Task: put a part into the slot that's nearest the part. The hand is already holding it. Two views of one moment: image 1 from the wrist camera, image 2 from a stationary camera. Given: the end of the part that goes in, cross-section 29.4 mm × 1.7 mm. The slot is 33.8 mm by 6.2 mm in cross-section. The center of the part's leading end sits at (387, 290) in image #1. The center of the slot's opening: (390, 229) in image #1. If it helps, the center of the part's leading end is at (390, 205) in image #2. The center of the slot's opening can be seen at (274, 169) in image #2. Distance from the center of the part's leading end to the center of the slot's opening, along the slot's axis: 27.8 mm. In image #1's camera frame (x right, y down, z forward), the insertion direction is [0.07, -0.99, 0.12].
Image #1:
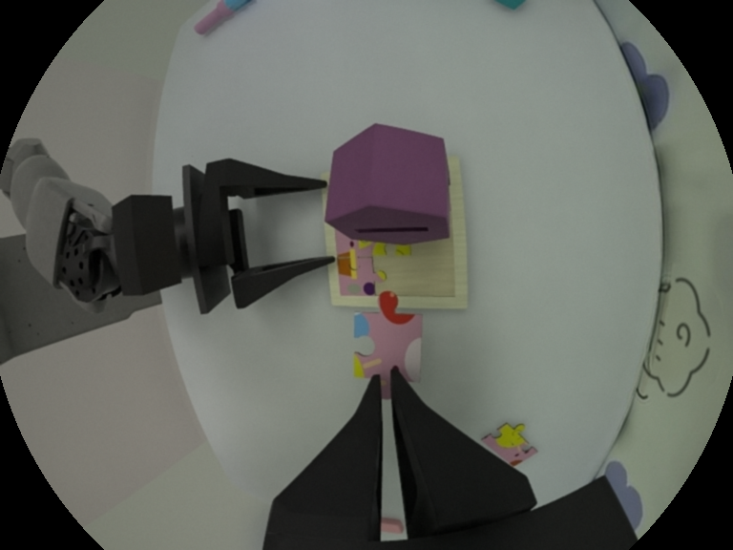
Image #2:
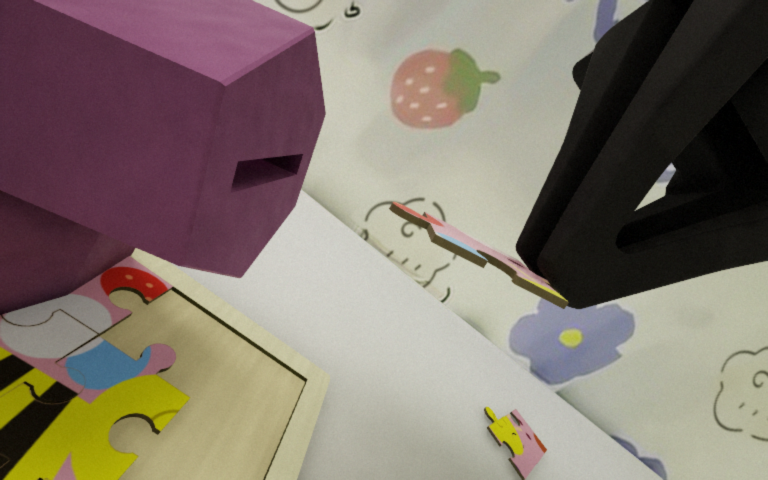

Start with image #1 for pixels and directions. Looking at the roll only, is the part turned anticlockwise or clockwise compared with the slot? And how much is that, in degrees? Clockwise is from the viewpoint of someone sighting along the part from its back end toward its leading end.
Clockwise, 5°
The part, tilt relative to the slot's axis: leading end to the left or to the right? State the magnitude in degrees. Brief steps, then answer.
Leading end at (387, 290)
30 mm back along its center line: (387, 359)
If it were straight, that would be at (383, 360)
The difference has a component of 4.6 px to the right
At about 2.33 px/mm, that's 4.6 / 2.33 = 2.0 mm
Its back end leans asin(2.0 / 30) = 4° that way, so its leading end points to the left
=> Left, 4°
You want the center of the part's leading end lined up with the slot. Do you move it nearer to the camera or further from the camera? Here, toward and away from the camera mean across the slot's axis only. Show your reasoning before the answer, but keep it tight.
Image #1: leading end at (387, 290), slot at (390, 229)
Image #2: leading end at (390, 205), slot at (274, 169)
Let g be the gap along the axis, d the offset away from image #1's camera, and s the offset to the right in image #1
s ≈ 0.0 mm
In image #1 it looks 25.6 mm out along the axis: 0.96 g + 0.29 d = 25.6
In image #2 it looks -3.1 mm across the axis (down is positive): 1.0 d + 0.02 s = -3.1
Solving: g = 27.6 mm, d = -3.1 mm
=> Further
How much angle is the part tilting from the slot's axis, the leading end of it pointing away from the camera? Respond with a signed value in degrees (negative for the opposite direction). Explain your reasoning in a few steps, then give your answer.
If it were straight, the part would be seen about 86° from end-on
It's seen about 90° from end-on
Its back end leans 90 - 86 = 4° further from the camera, so its leading end points nearer to the camera
=> -4
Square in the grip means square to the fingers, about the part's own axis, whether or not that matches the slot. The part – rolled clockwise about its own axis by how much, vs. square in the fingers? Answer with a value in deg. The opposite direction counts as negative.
-14
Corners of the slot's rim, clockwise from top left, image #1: (353, 229), (427, 227), (428, 231), (358, 232)
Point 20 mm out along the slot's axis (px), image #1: (388, 273)
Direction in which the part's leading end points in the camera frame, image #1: [0.00, -1.00, 0.07]
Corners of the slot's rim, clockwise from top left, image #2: (238, 161), (303, 153), (296, 174), (229, 193)
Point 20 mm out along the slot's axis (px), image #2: (354, 204)
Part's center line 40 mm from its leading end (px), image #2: (538, 280)
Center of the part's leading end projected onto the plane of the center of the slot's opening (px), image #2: (279, 156)
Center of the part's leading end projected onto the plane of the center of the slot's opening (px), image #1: (391, 227)
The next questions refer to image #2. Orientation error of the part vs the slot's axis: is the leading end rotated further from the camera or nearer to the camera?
Nearer
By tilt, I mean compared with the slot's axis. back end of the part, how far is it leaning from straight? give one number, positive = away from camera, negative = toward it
+4°
